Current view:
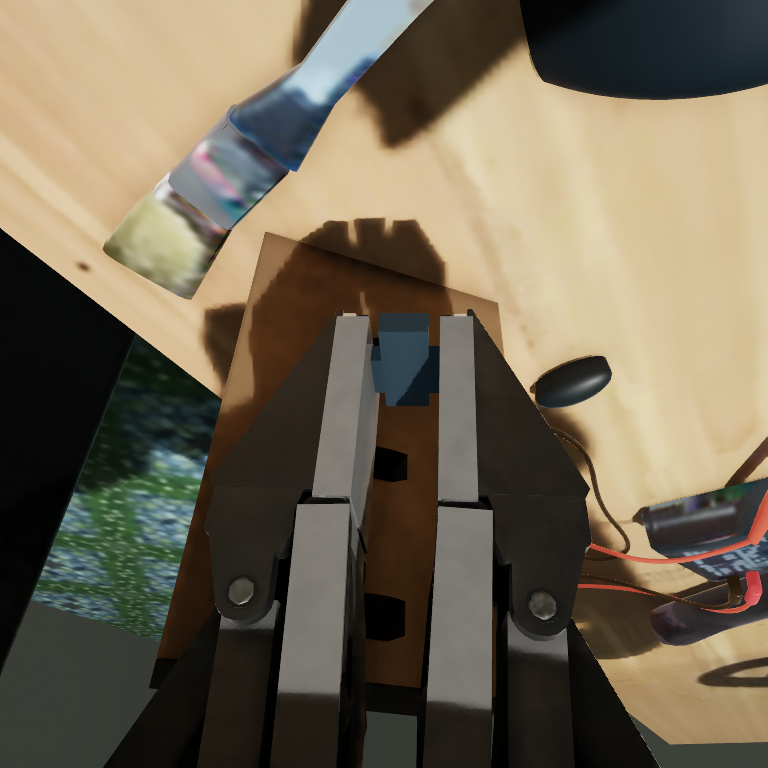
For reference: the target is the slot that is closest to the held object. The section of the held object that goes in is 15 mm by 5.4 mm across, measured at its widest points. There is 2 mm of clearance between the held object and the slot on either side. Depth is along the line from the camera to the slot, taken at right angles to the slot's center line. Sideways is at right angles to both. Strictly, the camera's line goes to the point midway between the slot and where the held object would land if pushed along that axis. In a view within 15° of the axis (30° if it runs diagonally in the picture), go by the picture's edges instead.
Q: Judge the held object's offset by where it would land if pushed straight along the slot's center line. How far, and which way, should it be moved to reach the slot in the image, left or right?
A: 2 mm right
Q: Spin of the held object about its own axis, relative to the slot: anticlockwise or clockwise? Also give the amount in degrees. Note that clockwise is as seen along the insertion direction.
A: 0.7° clockwise
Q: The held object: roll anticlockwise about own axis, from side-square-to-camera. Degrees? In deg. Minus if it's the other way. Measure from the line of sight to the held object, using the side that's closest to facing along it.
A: -4.3
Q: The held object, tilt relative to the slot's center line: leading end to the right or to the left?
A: Right
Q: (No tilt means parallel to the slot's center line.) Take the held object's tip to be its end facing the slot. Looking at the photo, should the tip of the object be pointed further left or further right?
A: It should be pointed further left.
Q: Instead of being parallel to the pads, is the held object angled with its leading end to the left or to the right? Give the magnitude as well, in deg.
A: 0.0°
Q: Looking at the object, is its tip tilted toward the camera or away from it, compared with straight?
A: away
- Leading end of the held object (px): [408, 396]
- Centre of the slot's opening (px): [372, 461]
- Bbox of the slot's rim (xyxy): [334, 439, 407, 482]
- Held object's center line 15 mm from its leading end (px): [405, 351]
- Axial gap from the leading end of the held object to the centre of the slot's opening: 28 mm
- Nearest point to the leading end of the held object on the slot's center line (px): [415, 399]
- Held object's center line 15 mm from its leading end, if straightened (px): [437, 353]
